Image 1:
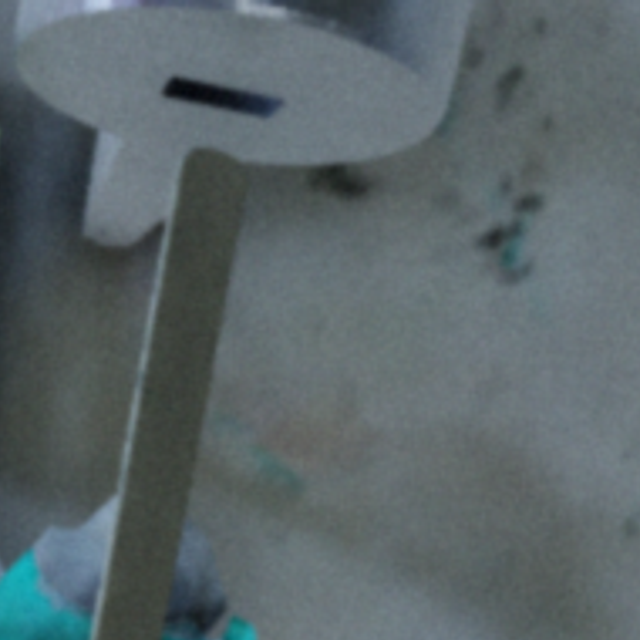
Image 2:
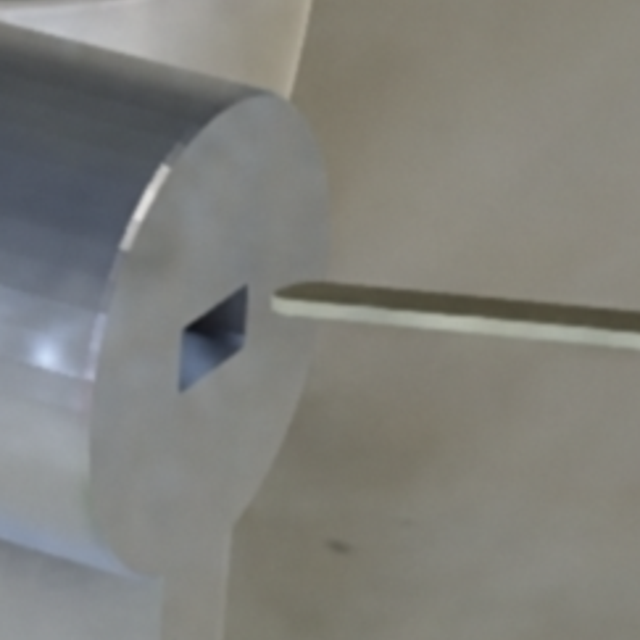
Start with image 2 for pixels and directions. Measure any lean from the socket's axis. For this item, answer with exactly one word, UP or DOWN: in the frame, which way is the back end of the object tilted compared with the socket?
UP

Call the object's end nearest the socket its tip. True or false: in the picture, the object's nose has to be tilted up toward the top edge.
True

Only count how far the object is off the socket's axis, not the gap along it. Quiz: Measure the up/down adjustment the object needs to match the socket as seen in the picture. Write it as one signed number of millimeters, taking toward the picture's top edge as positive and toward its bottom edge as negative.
-4.2 mm

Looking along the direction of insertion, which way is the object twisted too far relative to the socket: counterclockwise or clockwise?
clockwise

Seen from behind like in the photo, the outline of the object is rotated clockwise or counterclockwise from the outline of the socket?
clockwise

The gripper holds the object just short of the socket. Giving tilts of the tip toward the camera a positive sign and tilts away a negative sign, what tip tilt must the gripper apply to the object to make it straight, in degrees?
+5.9°

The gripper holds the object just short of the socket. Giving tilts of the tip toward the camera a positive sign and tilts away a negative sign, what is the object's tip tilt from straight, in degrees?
-5.9°

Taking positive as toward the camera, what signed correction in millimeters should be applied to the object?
-2.9 mm

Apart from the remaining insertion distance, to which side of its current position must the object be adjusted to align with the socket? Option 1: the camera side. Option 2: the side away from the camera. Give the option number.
2

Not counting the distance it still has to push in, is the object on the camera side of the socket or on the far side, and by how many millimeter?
On the camera side, 2.9 mm.
